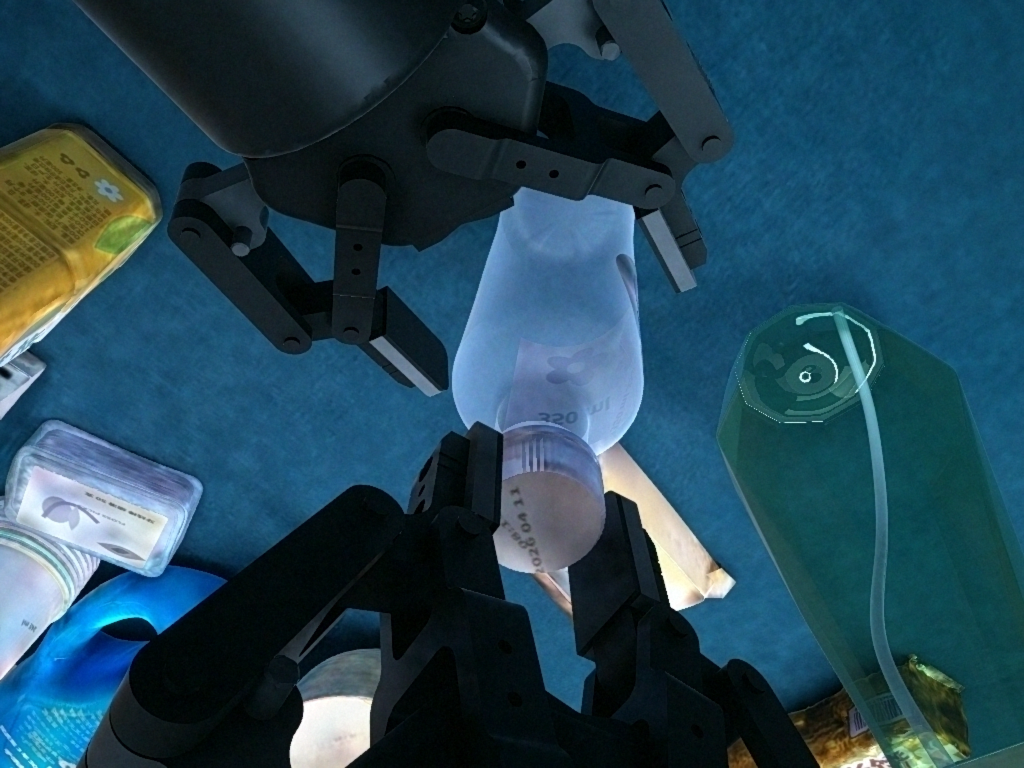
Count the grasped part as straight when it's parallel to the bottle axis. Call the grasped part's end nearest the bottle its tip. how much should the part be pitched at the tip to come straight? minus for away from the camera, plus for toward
+6.0°

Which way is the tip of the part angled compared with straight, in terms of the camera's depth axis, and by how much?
Away from the camera, 6.0°

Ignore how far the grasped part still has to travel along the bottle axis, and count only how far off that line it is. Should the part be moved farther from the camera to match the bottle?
No

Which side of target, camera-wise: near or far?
Far.

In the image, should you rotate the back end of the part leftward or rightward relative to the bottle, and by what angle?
Leftward, 5.1°

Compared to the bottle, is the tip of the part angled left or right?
Left.
